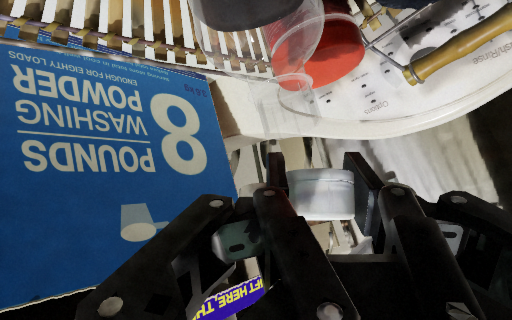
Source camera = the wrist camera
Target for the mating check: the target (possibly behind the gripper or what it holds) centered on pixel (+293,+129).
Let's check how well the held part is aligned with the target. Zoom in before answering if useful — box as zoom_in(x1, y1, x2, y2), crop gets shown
zoom_in(210, 80, 380, 250)
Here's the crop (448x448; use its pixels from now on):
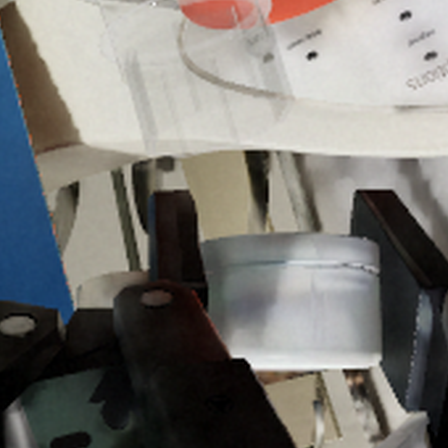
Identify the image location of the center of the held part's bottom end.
(282, 248)
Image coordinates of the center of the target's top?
(218, 129)
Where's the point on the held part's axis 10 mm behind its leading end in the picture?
(284, 308)
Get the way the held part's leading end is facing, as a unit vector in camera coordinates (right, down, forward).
[0.00, -0.98, 0.20]
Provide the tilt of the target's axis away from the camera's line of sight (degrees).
73
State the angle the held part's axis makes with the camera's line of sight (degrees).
81
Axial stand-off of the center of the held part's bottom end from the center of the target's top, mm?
22.0 mm
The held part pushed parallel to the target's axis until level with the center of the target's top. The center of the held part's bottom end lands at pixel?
(245, 126)
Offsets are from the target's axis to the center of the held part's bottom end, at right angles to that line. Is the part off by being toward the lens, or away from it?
Away from the lens, 2.9 mm.
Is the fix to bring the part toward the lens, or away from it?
Toward the lens, 2.9 mm.
